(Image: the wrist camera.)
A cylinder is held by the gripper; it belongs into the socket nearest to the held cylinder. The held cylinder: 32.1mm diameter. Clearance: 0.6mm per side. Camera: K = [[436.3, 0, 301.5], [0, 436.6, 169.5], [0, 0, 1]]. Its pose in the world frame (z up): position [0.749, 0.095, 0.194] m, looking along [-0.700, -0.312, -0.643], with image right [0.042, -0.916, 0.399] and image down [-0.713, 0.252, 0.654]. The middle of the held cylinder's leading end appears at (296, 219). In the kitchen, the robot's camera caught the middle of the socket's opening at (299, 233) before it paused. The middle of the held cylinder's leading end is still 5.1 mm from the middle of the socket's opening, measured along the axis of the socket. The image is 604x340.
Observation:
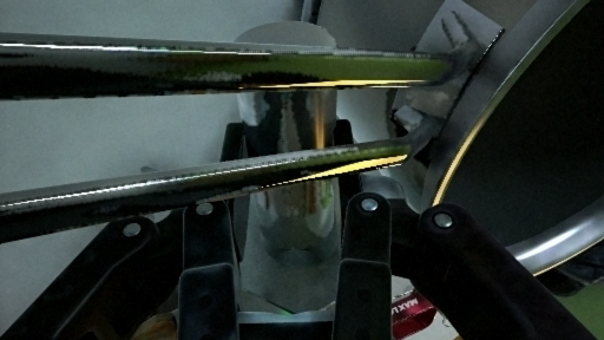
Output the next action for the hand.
Tilt the cylinder's tail end 4 degrees right, pivoting on its leading end. Move the cylinder 0.19 cm right and 0.38 cm closer to the camera. Then push it straight in.
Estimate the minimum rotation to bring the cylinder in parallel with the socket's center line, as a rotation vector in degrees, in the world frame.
[0, -2, -4]
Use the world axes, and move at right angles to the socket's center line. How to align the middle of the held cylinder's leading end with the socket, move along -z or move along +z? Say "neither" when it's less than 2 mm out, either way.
+z
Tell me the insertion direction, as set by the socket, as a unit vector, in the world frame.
[-1.00, 0.00, 0.00]
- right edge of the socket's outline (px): (338, 236)
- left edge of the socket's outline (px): (260, 231)
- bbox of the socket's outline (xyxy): [260, 204, 338, 267]
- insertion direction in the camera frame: [-0.04, 0.71, 0.70]
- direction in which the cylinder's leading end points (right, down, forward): [0.03, 0.71, 0.70]
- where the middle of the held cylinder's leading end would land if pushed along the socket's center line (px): (295, 226)
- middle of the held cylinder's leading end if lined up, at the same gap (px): (300, 226)
